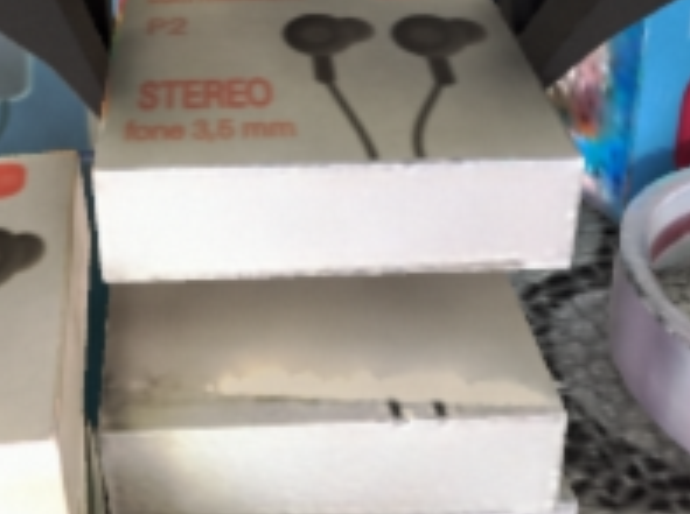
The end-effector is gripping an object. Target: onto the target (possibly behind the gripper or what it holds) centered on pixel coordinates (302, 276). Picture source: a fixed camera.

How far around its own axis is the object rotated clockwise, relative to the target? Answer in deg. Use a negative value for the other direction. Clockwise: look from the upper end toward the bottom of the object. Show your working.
Across its bottom, its midline runs from x=116, y=159 to x=510, y=150
Matched to the target, that would run from x=116, y=162 to x=509, y=147
So it's rolled about 1° clockwise
So: +1

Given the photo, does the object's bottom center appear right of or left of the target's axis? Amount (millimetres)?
2.5 mm right

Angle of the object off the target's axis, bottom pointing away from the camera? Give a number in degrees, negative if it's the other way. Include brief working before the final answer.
If it were straight, the object would be seen about 56° from end-on
It's seen about 56° from end-on
Its upper end leans 56 - 56 = 0°
So: 0

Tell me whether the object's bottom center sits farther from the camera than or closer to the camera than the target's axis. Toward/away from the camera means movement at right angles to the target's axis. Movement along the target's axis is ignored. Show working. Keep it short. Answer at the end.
Bottom at x=309, y=155, target at x=302, y=276
Gap along the axis ≈ 17.7 mm
Pushed straight on, it lands at x=312, y=227
Its miss has a component of 49.4 px farther from the camera
Scale that way ≈ 3.25 px/mm
Offset = 49.4 / 3.25 = 15.2 mm
So: Farther

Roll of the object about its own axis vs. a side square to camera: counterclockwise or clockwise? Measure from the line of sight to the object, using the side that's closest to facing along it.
Counterclockwise

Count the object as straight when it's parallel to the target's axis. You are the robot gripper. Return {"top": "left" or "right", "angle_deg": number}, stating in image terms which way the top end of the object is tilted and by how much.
{"top": "right", "angle_deg": 2}

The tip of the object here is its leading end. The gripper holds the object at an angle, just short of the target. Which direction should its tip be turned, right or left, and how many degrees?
Right, 2 degrees
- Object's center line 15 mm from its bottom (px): x=309, y=89
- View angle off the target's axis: 50°
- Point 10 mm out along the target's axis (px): x=300, y=235
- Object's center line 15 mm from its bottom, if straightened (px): x=306, y=89
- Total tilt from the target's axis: 2°
